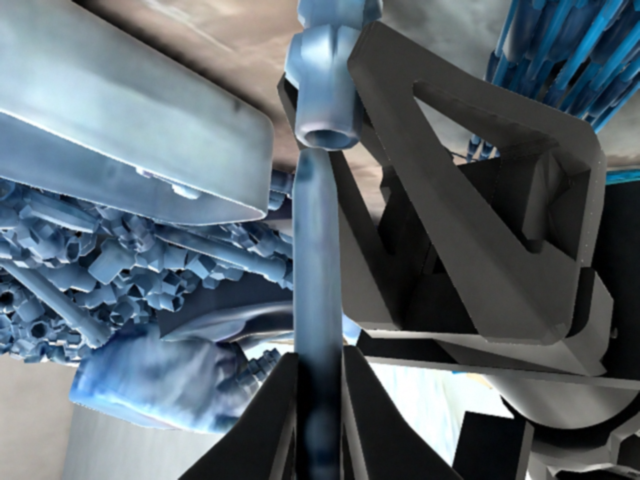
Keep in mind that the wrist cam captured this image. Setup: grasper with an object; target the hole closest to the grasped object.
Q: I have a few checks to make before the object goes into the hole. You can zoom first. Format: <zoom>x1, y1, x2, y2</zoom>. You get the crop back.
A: <zoom>220, 120, 430, 330</zoom>
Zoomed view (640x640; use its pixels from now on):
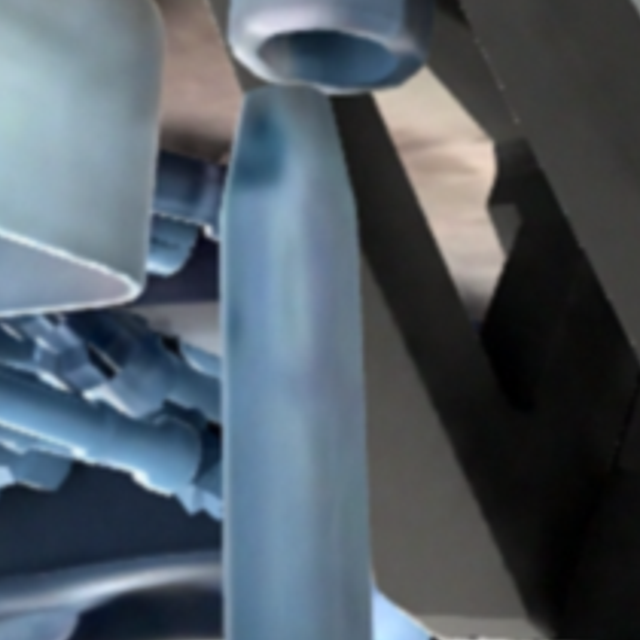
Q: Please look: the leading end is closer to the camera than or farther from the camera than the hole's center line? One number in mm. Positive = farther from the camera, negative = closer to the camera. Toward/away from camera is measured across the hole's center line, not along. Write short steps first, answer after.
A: Leading end at (285, 100), hole at (327, 57)
Gap along the axis ≈ 2.2 mm
Pushed straight in, it lands at (287, 73)
Its miss has a component of 19.5 px farther from the camera
Scale that way ≈ 5.04 px/mm
Offset = 19.5 / 5.04 = 3.9 mm
Answer: 3.9
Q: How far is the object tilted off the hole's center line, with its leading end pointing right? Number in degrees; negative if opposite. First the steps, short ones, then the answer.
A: Leading end at (285, 100)
30 mm back along its center line: (295, 487)
If it were straight, that would be at (249, 486)
The difference has a component of 46.1 px right
At about 13.69 px/mm, that's 46.1 / 13.69 = 3.4 mm
Its tail end leans asin(3.4 / 30) = 7° that way, so its leading end points left
Answer: -7
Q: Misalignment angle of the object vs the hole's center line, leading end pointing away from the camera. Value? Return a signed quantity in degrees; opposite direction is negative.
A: 1
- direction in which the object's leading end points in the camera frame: [-0.03, -0.98, 0.21]
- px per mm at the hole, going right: 13.4
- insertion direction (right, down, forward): [0.08, -0.98, 0.20]
